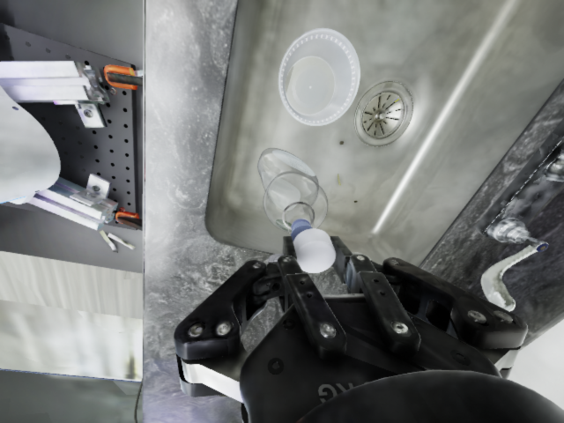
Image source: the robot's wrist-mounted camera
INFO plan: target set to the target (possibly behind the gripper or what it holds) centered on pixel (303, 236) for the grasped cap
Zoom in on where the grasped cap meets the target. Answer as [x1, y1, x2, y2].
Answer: [250, 180, 350, 280]
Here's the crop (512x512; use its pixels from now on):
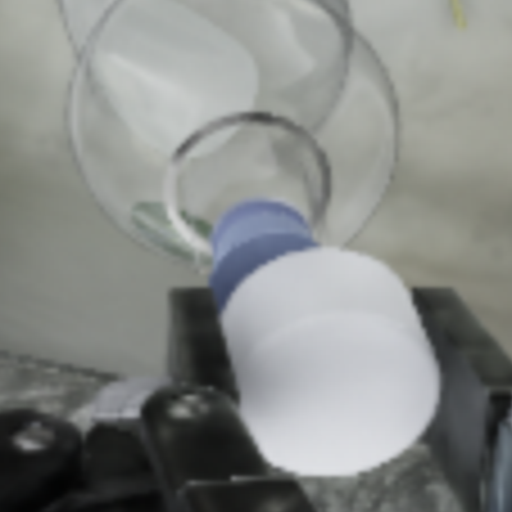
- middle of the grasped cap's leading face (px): [316, 330]
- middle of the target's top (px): [272, 287]
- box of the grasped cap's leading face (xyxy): [218, 247, 413, 405]
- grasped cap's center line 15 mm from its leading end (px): [334, 390]
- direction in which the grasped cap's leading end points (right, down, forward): [-0.05, -0.46, 0.89]
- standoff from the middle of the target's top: 2 mm
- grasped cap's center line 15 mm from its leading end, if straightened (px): [333, 389]
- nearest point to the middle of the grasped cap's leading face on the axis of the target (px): [274, 293]
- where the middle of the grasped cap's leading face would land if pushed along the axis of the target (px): [314, 324]
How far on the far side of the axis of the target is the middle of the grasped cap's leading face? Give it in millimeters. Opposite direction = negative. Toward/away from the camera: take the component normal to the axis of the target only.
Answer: 9
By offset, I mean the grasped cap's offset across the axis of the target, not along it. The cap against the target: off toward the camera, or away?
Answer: away
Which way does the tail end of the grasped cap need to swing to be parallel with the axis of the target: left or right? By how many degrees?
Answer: 0°
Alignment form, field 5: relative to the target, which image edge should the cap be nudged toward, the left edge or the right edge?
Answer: Left edge
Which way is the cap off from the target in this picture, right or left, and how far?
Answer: Right, 5 mm
